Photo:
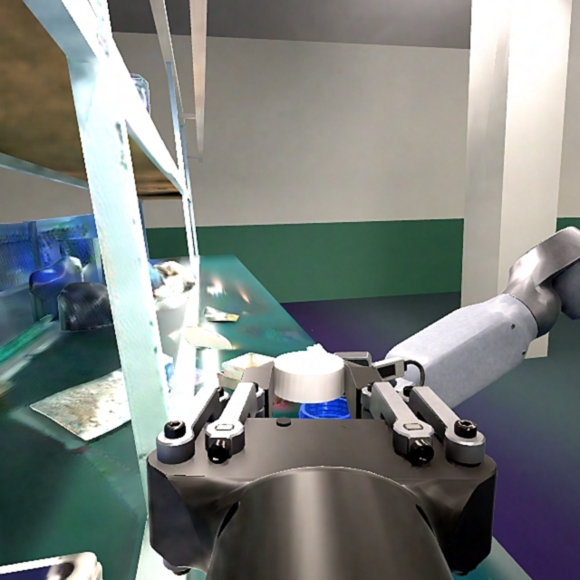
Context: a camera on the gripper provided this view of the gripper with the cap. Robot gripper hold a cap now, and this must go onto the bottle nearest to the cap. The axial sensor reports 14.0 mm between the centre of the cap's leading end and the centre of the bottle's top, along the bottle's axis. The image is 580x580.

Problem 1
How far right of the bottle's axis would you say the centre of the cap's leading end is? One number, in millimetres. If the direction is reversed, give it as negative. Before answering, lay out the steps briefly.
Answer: Leading end at [308, 389], bottle at [328, 407]
Gap along the axis ≈ 14.0 mm
Pushed straight on, it lands at [309, 415]
Its miss has a component of 19.1 px left
Scale that way ≈ 1.9 px/mm
Offset = 19.1 / 1.9 = 10.1 mm
Final answer: -10.1
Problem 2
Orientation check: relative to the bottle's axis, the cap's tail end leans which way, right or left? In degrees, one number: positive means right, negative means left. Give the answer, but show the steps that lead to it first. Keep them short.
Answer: Leading end at [308, 389]
10 mm back along its center line: [308, 370]
If it were straight, that would be at [308, 370]
The difference has a component of 0.5 px right
At about 1.97 px/mm, that's 0.5 / 1.97 = 0.3 mm
Its tail end leans asin(0.3 / 10) = 2° that way, so its leading end points left
Final answer: 2
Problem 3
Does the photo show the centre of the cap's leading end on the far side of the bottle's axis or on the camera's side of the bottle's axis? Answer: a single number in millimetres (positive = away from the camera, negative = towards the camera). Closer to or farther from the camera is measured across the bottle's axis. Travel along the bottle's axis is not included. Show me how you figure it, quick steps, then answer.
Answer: Leading end at [308, 389], bottle at [328, 407]
Gap along the axis ≈ 14.0 mm
Pushed straight on, it lands at [309, 415]
Its miss has a component of 7.6 px towards the camera
Scale that way ≈ 0.83 px/mm
Offset = 7.6 / 0.83 = 9.2 mm
Final answer: -9.2
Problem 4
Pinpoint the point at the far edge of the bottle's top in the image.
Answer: [327, 396]
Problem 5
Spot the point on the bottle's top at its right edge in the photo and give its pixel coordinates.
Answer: [356, 407]
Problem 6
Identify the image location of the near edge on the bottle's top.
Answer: [329, 420]
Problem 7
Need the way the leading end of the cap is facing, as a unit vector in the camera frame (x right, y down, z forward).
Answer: [0.00, 0.99, 0.15]
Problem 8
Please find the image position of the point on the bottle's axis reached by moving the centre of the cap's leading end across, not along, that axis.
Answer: [328, 382]
